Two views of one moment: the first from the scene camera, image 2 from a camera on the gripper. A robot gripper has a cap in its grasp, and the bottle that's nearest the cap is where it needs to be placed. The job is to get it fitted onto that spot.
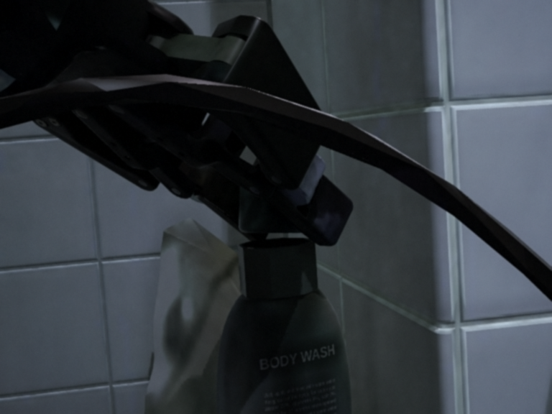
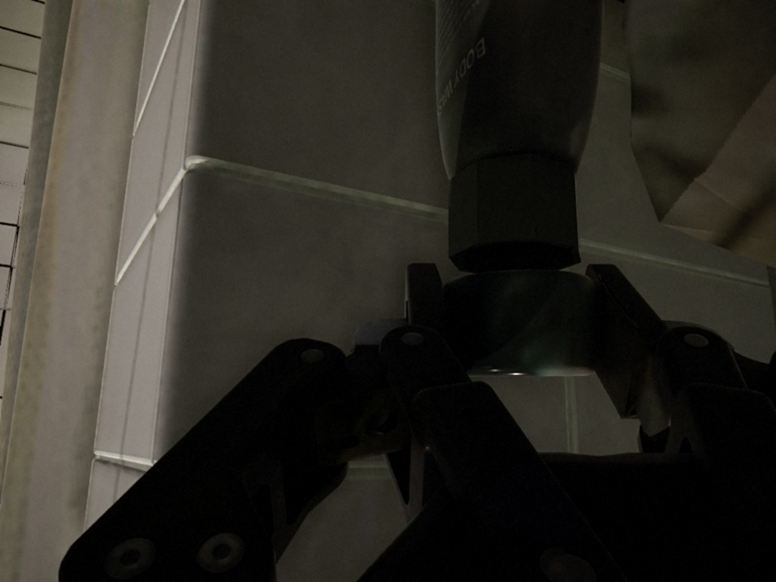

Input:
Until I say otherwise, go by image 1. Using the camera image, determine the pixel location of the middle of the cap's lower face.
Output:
[283, 232]

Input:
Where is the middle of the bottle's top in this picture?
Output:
[275, 242]

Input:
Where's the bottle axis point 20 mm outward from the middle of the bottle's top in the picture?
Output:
[272, 193]

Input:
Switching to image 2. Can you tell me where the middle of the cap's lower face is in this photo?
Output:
[516, 279]

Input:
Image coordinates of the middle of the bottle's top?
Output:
[515, 260]

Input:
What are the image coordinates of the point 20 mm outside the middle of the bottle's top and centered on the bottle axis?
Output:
[518, 344]

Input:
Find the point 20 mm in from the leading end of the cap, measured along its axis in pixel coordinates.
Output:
[518, 362]

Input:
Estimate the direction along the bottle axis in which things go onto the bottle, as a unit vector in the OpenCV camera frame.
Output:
[0.02, -0.97, 0.24]

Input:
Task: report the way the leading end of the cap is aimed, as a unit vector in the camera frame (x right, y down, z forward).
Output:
[0.00, -0.99, 0.11]

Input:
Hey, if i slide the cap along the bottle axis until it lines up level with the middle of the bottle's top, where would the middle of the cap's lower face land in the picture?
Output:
[515, 266]

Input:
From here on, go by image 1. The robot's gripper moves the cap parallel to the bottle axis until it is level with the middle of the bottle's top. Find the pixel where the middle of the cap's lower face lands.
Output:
[284, 240]

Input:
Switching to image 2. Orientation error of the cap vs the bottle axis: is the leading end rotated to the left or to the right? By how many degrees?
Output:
0°

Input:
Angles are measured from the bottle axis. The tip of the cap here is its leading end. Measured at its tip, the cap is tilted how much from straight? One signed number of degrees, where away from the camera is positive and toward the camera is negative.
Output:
-7°

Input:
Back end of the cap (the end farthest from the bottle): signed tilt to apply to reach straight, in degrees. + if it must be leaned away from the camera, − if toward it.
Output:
-7°

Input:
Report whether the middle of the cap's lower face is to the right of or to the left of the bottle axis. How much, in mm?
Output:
left, 0.1 mm

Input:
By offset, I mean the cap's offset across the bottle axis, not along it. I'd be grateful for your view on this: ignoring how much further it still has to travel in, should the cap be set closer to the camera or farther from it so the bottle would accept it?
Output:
closer

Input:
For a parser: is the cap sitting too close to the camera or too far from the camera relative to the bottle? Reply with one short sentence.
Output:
It is too far from the camera.

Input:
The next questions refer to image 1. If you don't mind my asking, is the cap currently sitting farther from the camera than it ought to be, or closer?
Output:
farther

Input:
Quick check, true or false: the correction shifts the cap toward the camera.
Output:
True

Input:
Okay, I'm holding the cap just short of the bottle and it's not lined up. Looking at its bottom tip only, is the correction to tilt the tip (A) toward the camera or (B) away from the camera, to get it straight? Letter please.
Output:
B

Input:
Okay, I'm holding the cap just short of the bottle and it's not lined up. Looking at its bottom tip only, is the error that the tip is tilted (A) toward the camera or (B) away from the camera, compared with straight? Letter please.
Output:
A
